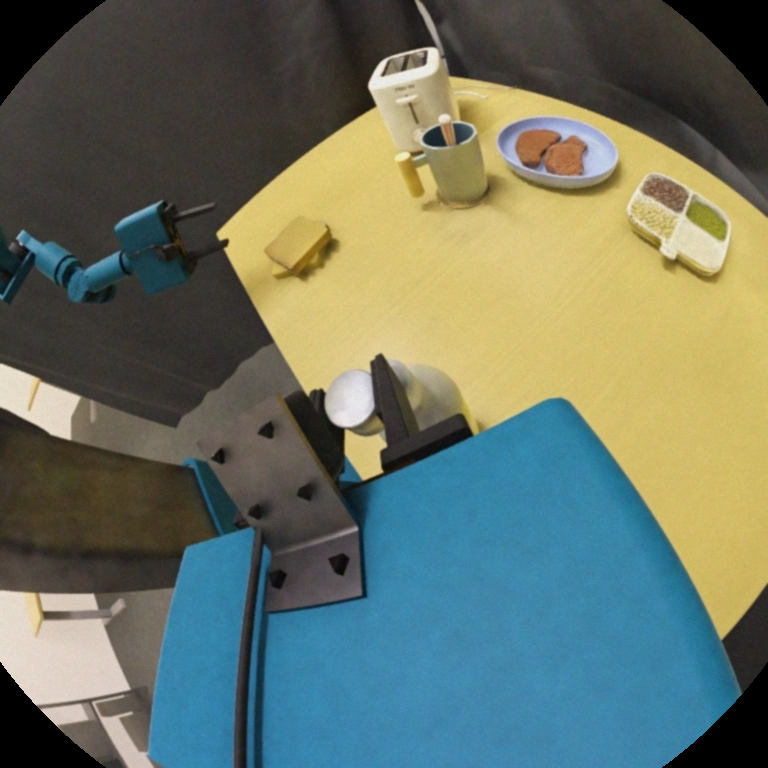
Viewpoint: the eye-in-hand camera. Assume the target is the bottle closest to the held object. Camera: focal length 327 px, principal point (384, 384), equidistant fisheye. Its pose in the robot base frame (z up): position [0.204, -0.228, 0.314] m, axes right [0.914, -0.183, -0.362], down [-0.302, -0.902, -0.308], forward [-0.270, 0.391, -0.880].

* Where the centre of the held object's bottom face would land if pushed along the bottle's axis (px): (372, 411)
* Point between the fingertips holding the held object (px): (356, 390)
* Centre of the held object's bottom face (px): (369, 409)

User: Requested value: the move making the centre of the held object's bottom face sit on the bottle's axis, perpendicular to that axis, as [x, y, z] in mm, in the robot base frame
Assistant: [10.9, 13.4, 0.0]

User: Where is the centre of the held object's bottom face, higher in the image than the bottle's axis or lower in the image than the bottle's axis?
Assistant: Lower
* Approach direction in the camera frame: [0.36, 0.31, 0.88]

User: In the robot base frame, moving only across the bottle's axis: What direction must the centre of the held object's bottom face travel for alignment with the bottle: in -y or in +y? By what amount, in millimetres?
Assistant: +y, 13.4 mm

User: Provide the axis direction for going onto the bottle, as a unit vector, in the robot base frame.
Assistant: [0.00, 0.00, -1.00]

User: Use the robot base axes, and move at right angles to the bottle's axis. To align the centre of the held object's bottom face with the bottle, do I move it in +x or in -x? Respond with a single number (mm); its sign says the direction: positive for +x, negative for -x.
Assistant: 10.9

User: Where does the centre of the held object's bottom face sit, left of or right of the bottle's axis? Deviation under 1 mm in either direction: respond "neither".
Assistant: Left

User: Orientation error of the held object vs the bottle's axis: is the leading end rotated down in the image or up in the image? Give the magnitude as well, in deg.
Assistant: Down, 1 degree
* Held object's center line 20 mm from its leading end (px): (352, 398)
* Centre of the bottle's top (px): (386, 382)
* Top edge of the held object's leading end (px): (370, 383)

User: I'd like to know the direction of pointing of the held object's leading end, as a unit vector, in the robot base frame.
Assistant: [0.01, -0.03, -1.00]
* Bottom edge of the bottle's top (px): (386, 407)
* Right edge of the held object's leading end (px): (395, 407)
